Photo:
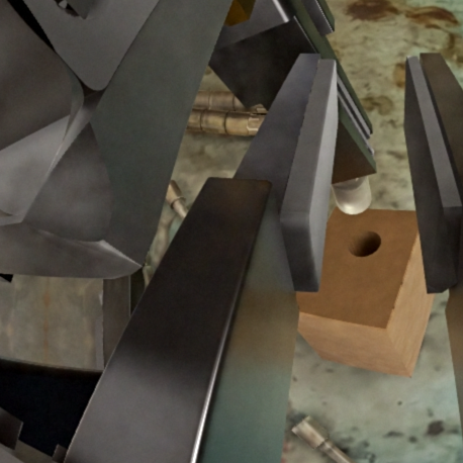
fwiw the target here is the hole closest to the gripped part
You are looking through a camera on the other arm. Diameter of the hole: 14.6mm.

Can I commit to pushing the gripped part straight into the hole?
Not yet. Swing the gripped part's back end 3.4° to the left and 17.9° further from the camera, pivoting on its leading end. Shift the gripped part 2.8 mm to the left and 0.9 mm nearer to the camera. Then push it straight in.
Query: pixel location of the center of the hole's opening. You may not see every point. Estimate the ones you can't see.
(364, 243)
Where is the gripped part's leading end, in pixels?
(353, 199)
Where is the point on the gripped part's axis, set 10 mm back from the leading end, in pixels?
(350, 185)
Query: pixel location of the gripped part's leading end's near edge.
(359, 213)
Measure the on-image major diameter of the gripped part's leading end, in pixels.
36 px
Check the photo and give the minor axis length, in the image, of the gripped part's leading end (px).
30 px
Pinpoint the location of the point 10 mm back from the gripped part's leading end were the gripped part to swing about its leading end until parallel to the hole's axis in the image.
(346, 180)
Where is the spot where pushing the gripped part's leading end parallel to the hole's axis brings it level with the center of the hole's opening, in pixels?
(370, 239)
